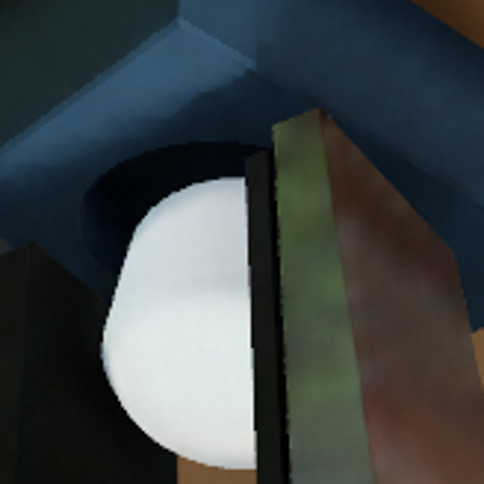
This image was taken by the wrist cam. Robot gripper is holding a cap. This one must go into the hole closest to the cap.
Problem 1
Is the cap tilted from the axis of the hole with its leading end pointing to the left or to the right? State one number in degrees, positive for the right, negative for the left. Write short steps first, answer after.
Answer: Leading end at (251, 278)
10 mm back along its center line: (234, 359)
If it were straight, that would be at (254, 381)
The difference has a component of 18.8 px to the left
At about 12.06 px/mm, that's 18.8 / 12.06 = 1.6 mm
Its rear end leans asin(1.6 / 10) = 9° that way, so its leading end points to the right
=> 9
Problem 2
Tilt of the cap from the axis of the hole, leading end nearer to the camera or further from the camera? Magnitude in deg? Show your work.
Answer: If it were straight, the cap would be seen about 57° from end-on
It's seen about 42° from end-on
Its rear end leans 57 - 42 = 15° nearer to the camera, so its leading end points further from the camera
=> further, 15°
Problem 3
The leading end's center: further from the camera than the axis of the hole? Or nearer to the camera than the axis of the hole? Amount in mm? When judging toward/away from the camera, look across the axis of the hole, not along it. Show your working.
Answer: Leading end at (251, 278), hole at (210, 222)
Gap along the axis ≈ 6.2 mm
Pushed straight in, it lands at (249, 219)
Its miss has a component of 2.2 px nearer to the camera
Scale that way ≈ 6.47 px/mm
Offset = 2.2 / 6.47 = 0.3 mm
=> nearer, 0.3 mm
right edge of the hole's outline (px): (343, 219)
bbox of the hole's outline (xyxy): [77, 142, 341, 295]
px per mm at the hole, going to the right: 11.2
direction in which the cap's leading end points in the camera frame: [0.13, -0.50, 0.86]
